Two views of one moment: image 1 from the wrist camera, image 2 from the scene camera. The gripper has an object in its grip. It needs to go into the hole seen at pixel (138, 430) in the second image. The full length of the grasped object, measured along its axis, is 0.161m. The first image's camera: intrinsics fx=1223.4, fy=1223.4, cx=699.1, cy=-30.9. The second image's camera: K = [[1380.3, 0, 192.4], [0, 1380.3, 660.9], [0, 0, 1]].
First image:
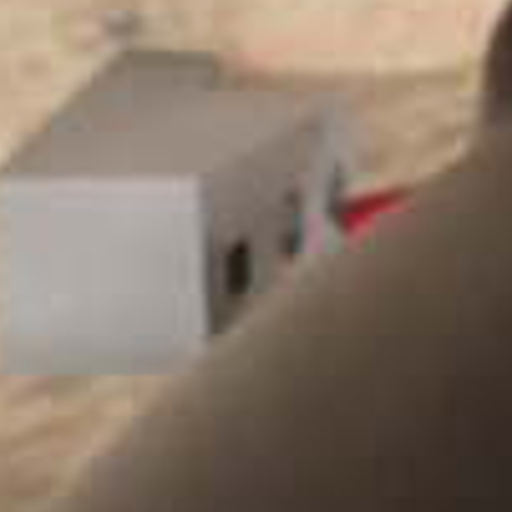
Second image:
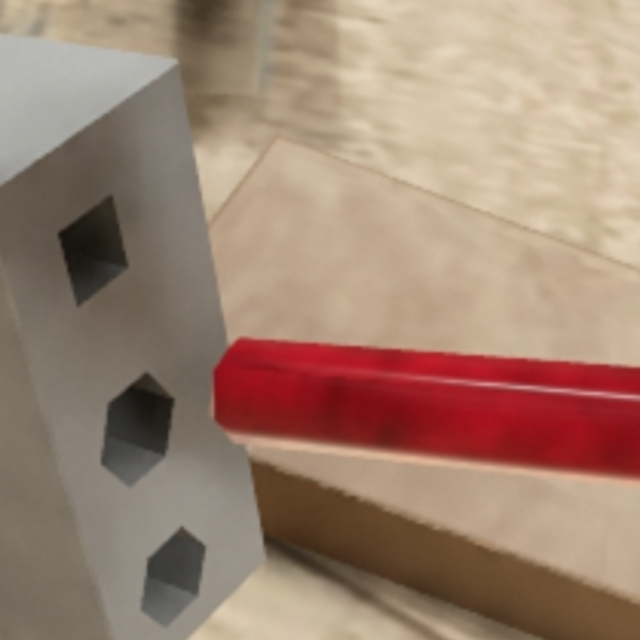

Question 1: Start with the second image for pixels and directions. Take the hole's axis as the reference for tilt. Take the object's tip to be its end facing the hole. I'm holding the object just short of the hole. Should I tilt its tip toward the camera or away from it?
Away from the camera.

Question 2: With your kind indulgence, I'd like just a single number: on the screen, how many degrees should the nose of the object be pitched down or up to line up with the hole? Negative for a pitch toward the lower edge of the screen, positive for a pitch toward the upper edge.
+10°

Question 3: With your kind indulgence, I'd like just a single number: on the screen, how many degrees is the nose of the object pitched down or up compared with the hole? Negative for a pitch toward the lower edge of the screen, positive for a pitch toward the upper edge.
-10°

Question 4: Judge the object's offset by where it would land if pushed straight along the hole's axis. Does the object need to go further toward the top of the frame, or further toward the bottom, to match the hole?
Further toward the bottom

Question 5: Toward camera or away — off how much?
4.4 mm toward the camera.

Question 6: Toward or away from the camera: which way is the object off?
Toward the camera

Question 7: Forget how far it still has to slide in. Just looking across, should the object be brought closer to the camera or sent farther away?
farther away
